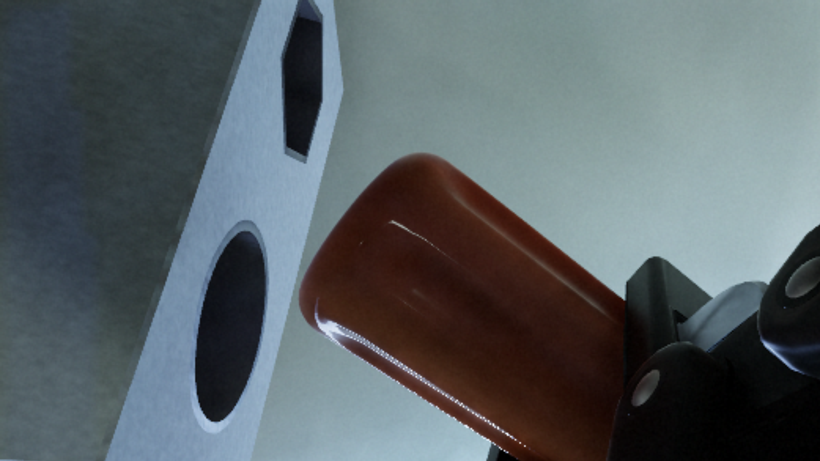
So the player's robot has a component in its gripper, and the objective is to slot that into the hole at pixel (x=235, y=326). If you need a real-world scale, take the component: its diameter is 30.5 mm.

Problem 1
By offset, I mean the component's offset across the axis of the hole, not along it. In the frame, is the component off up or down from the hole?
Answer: up

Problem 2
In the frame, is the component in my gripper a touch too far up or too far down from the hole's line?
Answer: up

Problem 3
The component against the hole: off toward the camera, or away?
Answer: toward the camera

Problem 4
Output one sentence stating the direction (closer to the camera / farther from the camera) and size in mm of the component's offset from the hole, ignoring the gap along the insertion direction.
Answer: The component is 20.4 mm closer to the camera.

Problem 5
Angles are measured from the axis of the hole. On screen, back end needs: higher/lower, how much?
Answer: Higher, 27.0°

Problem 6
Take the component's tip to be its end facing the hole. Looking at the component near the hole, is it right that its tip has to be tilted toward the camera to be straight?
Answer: No

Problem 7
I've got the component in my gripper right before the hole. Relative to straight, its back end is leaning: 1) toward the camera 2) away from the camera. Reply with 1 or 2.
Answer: 2

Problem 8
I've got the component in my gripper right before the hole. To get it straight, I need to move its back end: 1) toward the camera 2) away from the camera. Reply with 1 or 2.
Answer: 1
